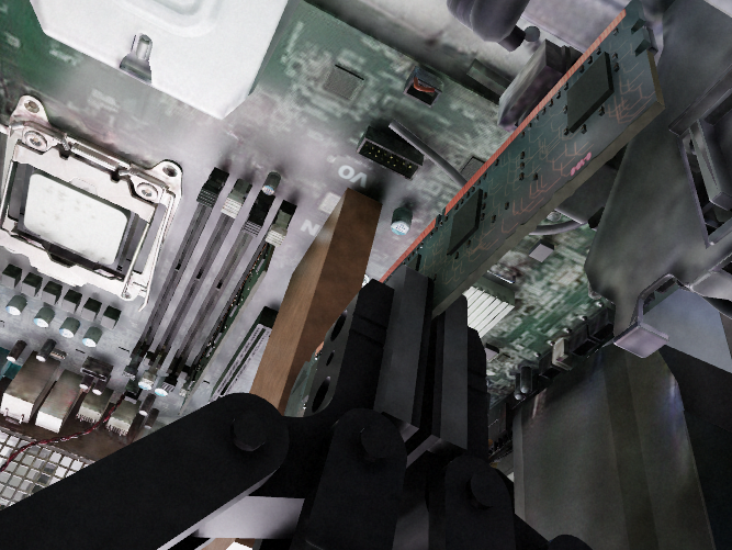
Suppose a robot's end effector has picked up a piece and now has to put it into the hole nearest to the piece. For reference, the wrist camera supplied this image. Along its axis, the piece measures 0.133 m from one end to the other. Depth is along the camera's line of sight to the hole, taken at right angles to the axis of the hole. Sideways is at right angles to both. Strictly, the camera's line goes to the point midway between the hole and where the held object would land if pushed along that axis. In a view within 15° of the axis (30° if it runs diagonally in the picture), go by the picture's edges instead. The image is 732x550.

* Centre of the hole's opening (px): [292, 419]
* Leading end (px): [300, 400]
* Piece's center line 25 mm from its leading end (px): [338, 361]
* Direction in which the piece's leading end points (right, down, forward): [-0.46, 0.59, 0.66]
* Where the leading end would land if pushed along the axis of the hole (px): [292, 410]
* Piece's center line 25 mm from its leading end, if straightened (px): [336, 357]
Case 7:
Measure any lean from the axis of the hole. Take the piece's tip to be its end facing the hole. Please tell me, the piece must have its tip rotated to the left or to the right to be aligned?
To the right.
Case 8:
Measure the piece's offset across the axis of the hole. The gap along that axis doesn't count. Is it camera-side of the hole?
No.
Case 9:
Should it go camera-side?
Yes.
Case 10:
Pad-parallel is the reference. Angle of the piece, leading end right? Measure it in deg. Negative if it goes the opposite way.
0
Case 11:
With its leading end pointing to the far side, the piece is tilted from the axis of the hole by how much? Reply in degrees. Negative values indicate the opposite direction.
1
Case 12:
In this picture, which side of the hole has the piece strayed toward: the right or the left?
It has strayed toward the left.
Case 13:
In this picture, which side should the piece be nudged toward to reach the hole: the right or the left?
It should be nudged toward the right.
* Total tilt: 3 degrees
